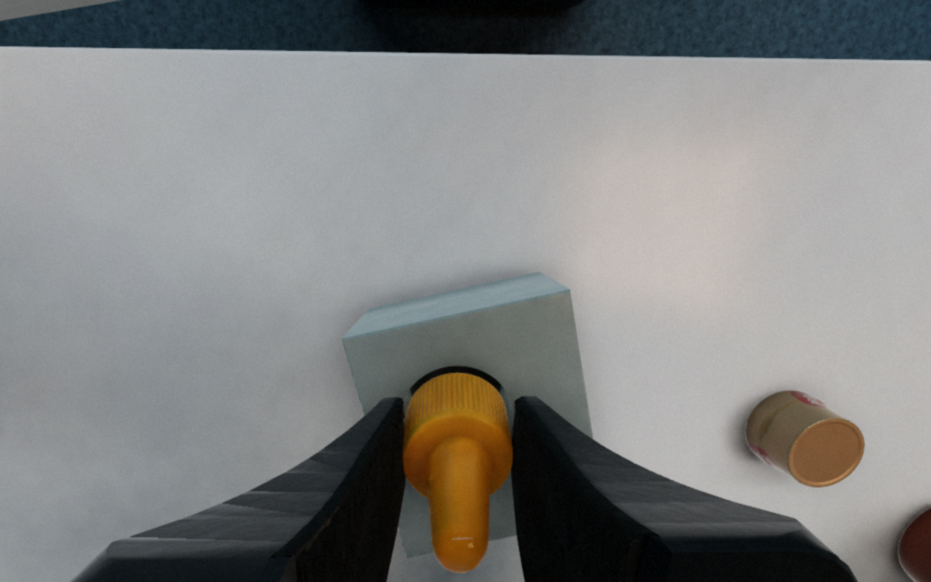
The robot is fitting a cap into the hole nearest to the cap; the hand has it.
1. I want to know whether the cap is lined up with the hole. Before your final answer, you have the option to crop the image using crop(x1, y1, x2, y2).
crop(260, 192, 650, 582)
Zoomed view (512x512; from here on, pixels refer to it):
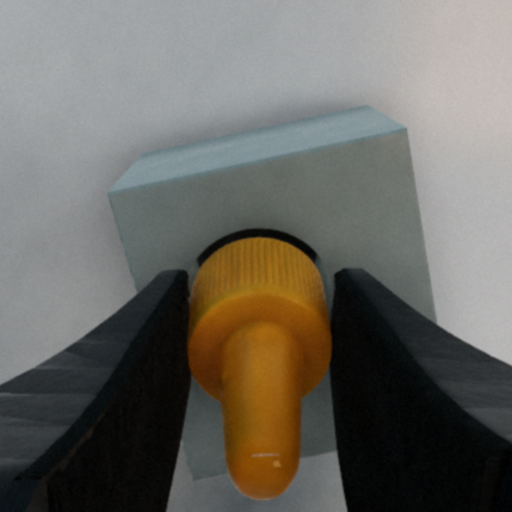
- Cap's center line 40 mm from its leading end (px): (262, 449)
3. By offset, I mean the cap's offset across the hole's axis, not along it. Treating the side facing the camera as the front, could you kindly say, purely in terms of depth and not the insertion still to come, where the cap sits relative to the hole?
In front of it
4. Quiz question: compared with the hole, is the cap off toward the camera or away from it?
Toward it
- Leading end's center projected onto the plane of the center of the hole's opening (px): (257, 285)
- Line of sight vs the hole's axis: 31 degrees
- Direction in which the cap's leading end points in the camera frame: [-0.04, -0.28, 0.96]
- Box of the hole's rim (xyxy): [183, 228, 332, 364]
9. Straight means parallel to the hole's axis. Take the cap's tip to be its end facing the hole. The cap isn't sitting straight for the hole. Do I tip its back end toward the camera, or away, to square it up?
Toward
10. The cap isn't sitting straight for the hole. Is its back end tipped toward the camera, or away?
Away
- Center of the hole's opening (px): (258, 298)
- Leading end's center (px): (258, 294)
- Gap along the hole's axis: 4.2 mm
